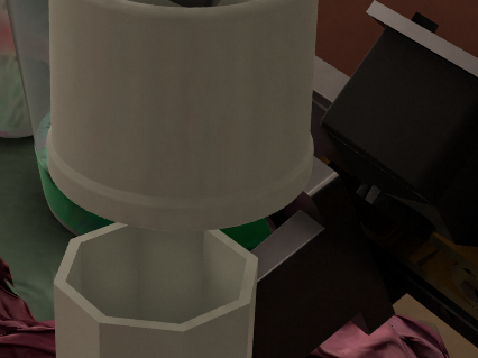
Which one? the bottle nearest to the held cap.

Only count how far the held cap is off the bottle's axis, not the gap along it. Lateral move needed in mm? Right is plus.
-2 mm
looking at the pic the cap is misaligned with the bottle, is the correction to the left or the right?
to the left
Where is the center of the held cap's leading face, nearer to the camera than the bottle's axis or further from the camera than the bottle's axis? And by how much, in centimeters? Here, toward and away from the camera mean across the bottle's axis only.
further, 0.1 cm
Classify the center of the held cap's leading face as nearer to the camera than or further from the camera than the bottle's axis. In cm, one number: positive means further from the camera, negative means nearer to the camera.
0.1
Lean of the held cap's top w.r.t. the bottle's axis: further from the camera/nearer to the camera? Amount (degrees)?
nearer, 0.2 degrees
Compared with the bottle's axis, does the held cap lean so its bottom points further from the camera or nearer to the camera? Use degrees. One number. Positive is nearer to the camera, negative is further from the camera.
-0.2
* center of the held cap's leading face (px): (179, 168)
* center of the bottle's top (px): (157, 269)
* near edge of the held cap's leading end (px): (179, 240)
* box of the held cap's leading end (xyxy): [47, 107, 310, 240]
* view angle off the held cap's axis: 60.1 degrees
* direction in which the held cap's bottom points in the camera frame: [-0.03, 0.82, 0.58]
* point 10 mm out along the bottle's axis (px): (158, 200)
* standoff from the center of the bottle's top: 1.4 cm
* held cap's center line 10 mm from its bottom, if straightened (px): (181, 92)
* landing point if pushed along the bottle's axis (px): (177, 264)
